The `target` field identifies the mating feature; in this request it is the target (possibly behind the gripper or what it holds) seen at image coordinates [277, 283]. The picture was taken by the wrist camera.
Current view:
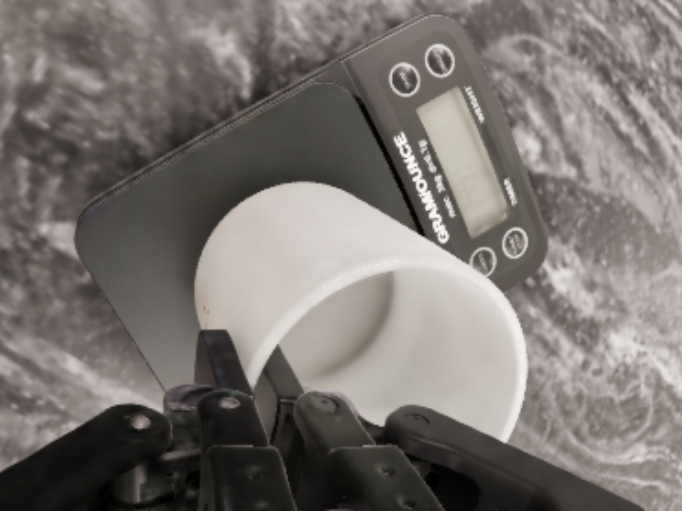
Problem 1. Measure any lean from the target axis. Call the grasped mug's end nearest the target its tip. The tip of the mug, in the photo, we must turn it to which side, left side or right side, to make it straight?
right
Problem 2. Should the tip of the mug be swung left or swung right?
It should be swung right.
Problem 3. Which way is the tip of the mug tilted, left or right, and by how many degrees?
Left, 2 degrees
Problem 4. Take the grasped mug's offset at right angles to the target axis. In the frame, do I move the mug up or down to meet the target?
down
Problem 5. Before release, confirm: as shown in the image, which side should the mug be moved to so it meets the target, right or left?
Left
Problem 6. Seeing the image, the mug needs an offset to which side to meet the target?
The left
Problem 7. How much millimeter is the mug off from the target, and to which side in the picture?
3.9 mm to the right
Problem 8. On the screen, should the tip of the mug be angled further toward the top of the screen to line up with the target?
No
